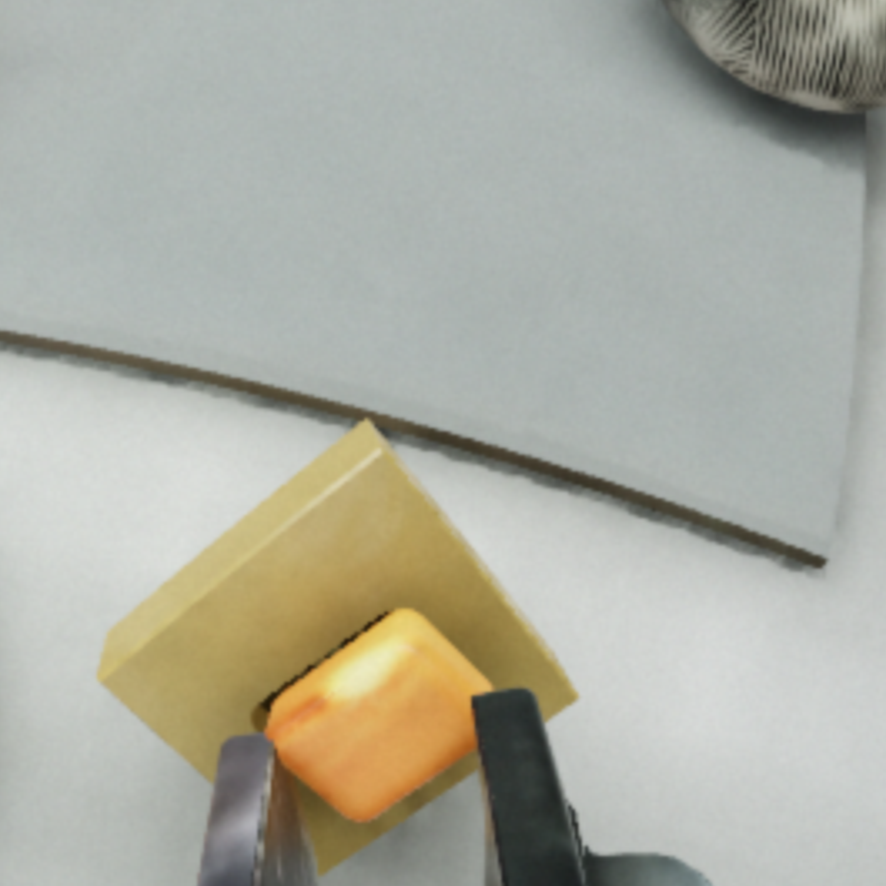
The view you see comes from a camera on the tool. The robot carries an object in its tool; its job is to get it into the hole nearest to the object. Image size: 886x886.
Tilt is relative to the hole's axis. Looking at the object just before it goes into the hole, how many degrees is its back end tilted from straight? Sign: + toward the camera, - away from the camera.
+9°

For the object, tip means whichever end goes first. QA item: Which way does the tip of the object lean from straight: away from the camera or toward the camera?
The tip leans 9° away from the camera.

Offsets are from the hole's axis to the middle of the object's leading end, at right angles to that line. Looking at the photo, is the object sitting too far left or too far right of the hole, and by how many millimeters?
Too far right, 1.3 mm

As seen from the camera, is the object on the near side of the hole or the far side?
near

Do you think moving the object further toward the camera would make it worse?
Yes
